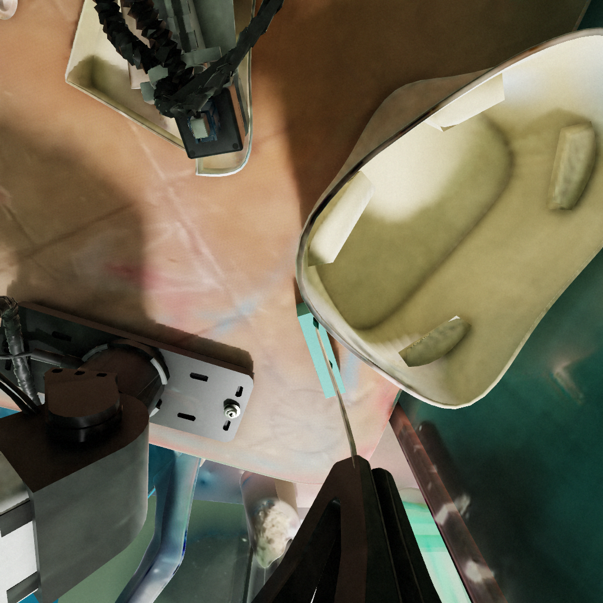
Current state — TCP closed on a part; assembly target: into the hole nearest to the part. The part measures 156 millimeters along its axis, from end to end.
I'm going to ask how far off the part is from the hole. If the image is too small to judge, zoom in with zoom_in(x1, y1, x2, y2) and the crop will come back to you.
zoom_in(260, 270, 360, 370)
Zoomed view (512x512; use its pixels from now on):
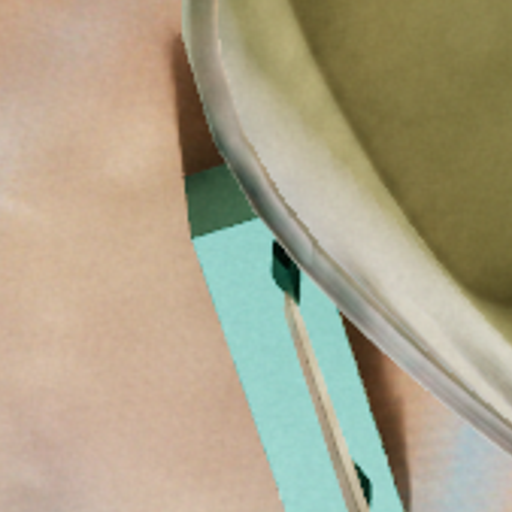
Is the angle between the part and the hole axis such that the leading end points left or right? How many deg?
Left, 1°
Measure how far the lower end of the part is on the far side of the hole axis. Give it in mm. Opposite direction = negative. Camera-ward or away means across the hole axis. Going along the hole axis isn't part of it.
-4.9
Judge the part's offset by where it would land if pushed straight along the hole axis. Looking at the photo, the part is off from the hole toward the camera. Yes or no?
Yes
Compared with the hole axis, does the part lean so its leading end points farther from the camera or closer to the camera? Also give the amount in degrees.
Farther, 1°
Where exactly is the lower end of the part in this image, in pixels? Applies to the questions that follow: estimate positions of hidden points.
(291, 309)
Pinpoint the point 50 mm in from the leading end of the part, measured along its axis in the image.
(336, 464)
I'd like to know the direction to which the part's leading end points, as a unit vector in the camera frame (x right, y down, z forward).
[-0.06, -0.26, 0.96]
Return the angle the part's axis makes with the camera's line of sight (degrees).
21°
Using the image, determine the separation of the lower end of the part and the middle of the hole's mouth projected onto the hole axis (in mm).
27.1 mm
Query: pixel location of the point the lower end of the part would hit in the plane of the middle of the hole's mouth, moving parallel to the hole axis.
(274, 243)
